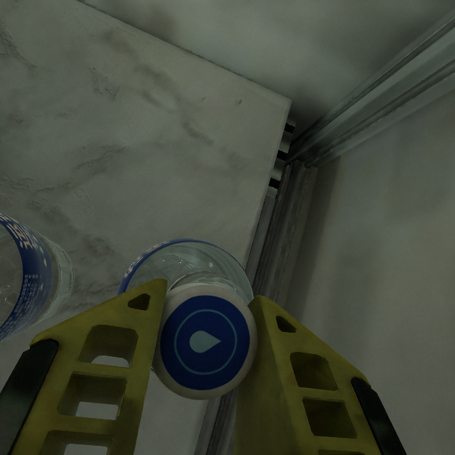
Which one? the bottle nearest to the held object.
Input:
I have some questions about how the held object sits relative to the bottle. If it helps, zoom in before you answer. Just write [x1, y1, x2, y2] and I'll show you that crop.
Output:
[80, 220, 290, 430]
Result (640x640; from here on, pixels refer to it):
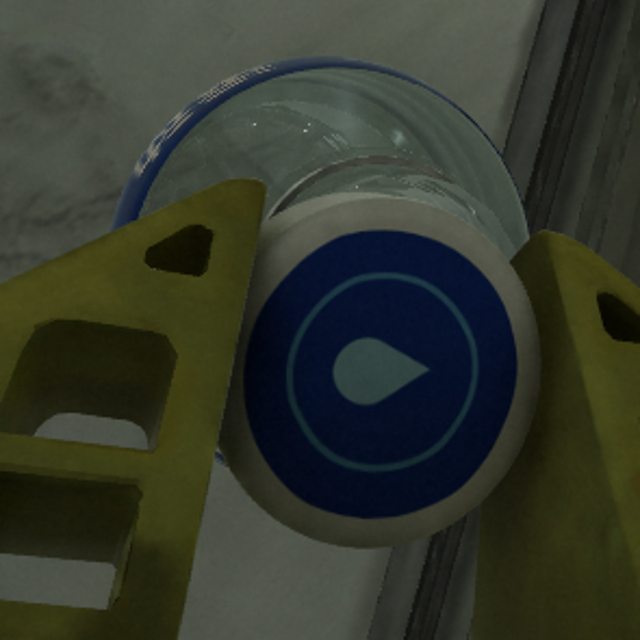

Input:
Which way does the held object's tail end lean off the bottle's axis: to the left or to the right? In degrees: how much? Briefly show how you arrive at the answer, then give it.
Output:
Leading end at [353, 345]
10 mm back along its center line: [372, 361]
If it were straight, that would be at [373, 361]
The difference has a component of 1.1 px to the left
At about 10.64 px/mm, that's 1.1 / 10.64 = 0.1 mm
Its tail end leans asin(0.1 / 10) = 1° that way, so its leading end points to the right
=> 1° left

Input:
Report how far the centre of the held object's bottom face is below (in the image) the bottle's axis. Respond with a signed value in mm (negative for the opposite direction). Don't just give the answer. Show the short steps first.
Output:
Leading end at [353, 345], bottle at [407, 299]
Gap along the axis ≈ 1.5 mm
Pushed straight on, it lands at [350, 343]
Its miss has a component of 42.0 px toward the bottom of the picture
Scale that way ≈ 9.9 px/mm
Offset = 42.0 / 9.9 = 4.2 mm
=> +4.2
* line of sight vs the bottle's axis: 15°
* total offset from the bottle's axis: 7.4 mm
